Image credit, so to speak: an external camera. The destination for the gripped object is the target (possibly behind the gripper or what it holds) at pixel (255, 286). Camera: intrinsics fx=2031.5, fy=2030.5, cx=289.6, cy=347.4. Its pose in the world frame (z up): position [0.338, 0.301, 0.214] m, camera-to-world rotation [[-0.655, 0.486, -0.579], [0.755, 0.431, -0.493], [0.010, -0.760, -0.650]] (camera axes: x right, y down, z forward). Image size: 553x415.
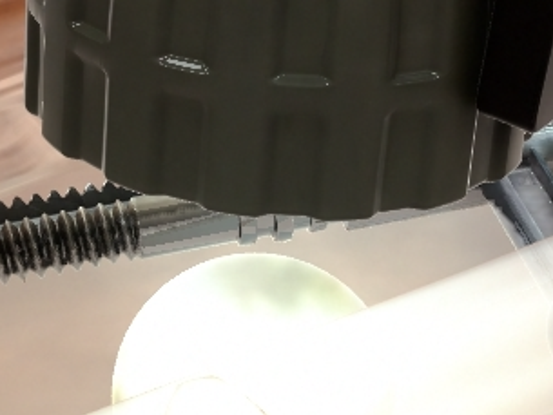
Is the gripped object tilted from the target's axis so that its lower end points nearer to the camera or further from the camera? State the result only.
Nearer
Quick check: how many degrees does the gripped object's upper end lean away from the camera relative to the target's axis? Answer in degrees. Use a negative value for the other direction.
10
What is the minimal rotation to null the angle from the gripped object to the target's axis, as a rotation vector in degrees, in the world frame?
[-4, 10, 0]
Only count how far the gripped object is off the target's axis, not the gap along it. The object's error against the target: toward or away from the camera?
Away
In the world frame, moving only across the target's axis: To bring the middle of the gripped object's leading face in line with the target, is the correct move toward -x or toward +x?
+x
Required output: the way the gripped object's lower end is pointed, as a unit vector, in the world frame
[0.18, 0.06, -0.98]
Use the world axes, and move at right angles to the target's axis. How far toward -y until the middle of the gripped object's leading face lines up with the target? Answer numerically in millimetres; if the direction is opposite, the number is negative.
-4.1
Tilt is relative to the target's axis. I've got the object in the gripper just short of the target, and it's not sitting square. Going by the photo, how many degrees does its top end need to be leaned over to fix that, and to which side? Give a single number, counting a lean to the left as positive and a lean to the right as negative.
4°
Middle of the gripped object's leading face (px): x=278, y=111
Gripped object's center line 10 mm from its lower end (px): x=285, y=33
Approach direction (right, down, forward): [-0.01, 0.76, 0.65]
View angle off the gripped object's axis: 66°
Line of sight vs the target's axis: 51°
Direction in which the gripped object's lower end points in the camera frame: [-0.08, 0.86, 0.50]
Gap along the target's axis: 19.4 mm
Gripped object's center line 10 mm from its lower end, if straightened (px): x=279, y=39
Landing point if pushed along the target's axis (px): x=277, y=239
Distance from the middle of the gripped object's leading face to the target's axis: 9.7 mm
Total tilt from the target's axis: 11°
